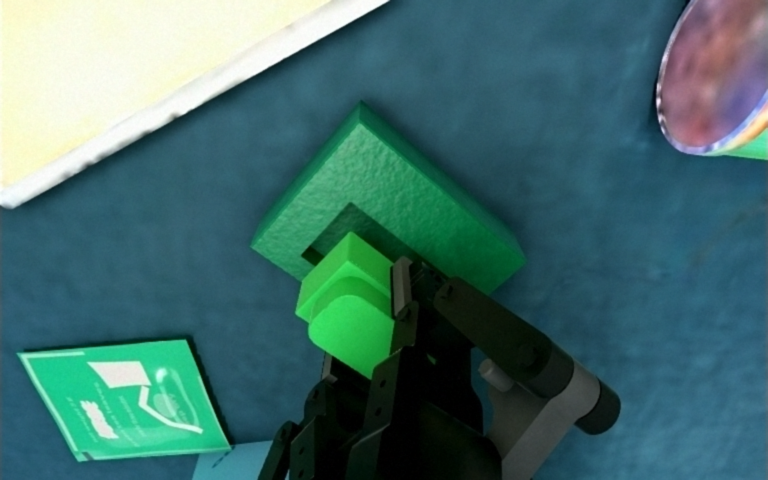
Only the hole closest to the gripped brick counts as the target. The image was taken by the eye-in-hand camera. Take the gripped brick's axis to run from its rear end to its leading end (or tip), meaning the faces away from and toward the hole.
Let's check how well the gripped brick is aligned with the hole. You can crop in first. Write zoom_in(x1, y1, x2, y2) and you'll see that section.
zoom_in(290, 120, 600, 430)
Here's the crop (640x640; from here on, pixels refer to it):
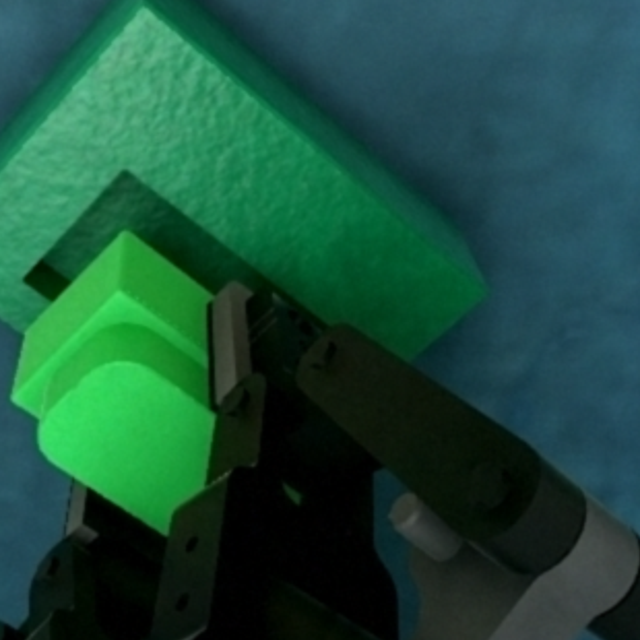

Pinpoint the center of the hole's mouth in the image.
(191, 313)

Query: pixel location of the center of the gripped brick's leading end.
(193, 368)

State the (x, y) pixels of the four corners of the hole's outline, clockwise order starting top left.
(124, 167), (354, 345), (248, 439), (20, 280)

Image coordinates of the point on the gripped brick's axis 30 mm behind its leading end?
(195, 464)

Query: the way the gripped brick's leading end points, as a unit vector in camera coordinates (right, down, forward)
[-0.01, -0.49, 0.87]

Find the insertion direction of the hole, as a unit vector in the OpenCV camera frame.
[-0.02, -0.48, 0.88]

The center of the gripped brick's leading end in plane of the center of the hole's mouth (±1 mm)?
No

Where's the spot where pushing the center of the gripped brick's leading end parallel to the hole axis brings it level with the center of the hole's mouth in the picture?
(192, 324)

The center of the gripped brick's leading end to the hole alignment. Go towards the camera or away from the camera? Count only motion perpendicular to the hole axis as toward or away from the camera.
Towards

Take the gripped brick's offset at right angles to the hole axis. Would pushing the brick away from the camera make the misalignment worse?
Yes

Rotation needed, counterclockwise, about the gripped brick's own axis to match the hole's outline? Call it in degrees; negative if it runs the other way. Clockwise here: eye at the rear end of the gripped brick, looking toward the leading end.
0.6
